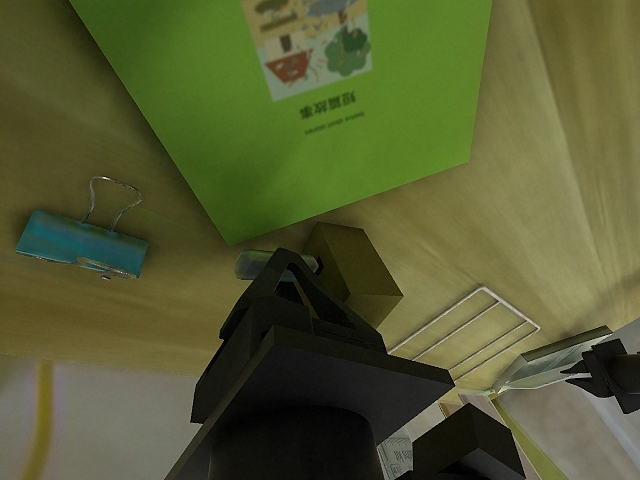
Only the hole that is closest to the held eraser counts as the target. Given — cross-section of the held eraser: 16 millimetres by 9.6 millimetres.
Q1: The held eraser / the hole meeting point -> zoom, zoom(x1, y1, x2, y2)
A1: zoom(210, 180, 360, 330)
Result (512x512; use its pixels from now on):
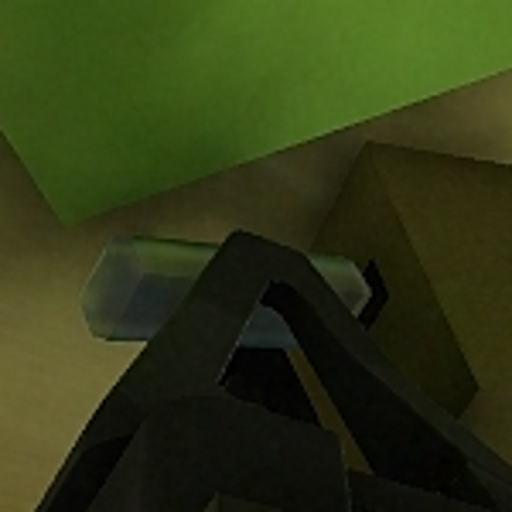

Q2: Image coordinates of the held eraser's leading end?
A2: (346, 304)

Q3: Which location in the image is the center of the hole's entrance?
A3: (362, 307)

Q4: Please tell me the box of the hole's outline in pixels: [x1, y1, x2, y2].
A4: [338, 256, 389, 357]

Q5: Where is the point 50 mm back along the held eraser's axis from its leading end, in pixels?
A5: (102, 286)

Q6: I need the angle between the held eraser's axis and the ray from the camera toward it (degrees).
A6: 51°

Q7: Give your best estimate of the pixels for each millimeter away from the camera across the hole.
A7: 2.6

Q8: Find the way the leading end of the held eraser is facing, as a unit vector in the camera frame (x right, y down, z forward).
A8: [0.76, 0.12, 0.64]

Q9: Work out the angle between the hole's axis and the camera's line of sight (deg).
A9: 61°

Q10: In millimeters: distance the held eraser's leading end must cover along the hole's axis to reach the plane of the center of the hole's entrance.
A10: 3 mm

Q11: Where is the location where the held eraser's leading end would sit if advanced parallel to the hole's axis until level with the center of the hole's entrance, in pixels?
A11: (359, 306)

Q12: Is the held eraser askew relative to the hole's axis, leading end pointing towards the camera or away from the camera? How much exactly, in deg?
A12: away, 10°

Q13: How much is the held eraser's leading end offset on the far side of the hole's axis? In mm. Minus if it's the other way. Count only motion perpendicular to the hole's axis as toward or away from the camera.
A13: 2
